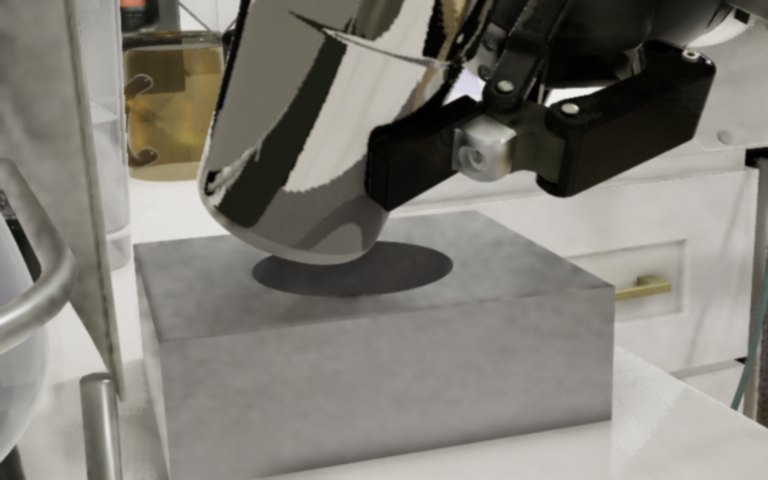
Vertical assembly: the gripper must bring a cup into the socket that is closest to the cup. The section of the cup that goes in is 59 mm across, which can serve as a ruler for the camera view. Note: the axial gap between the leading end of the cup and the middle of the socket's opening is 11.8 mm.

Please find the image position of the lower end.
(283, 219)
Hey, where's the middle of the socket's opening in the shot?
(352, 266)
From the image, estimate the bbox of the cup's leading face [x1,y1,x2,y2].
[198, 175, 363, 268]
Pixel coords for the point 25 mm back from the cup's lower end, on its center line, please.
(310, 148)
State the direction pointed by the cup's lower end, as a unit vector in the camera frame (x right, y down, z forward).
[-0.36, 0.83, 0.42]
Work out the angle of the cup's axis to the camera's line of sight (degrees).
64 deg
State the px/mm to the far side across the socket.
0.9
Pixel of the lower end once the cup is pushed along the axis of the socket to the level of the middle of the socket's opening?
(285, 256)
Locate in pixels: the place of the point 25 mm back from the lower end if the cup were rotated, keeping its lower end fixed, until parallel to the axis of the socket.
(278, 138)
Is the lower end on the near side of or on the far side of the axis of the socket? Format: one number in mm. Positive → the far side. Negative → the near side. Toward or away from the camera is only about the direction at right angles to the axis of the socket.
14.6
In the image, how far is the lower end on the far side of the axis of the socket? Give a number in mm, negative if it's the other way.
14.6
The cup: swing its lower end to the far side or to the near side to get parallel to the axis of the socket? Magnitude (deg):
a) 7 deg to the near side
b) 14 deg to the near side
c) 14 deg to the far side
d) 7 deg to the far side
b
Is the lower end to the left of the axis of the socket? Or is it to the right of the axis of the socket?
Left
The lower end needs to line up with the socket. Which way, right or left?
Right
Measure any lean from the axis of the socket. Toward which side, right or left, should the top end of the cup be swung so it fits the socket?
left
